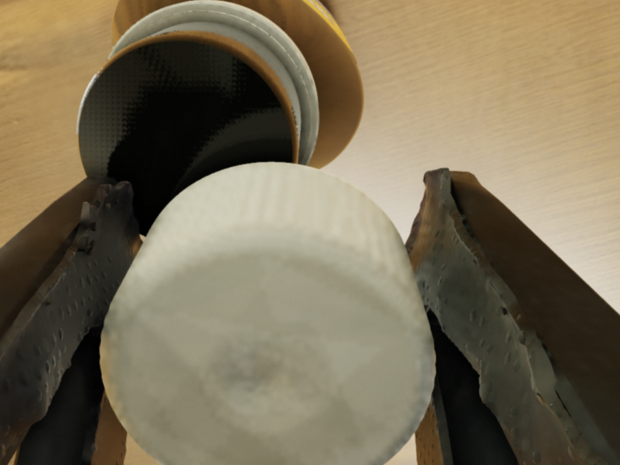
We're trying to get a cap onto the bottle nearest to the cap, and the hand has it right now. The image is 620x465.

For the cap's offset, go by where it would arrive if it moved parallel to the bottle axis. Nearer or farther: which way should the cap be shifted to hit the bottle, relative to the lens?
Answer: Nearer
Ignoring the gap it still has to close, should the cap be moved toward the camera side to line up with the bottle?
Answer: Yes
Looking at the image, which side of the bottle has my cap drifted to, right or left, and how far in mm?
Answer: Right, 14.2 mm
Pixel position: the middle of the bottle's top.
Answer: (184, 151)
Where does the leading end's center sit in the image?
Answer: (274, 290)
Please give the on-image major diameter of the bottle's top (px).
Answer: 232
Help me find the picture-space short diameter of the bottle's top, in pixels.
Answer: 211
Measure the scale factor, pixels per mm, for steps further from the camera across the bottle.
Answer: 8.5
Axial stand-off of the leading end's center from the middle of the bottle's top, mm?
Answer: 4.9 mm
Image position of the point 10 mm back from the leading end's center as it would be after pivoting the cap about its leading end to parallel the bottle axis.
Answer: (267, 345)
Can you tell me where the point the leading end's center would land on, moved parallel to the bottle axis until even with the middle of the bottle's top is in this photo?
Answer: (276, 268)
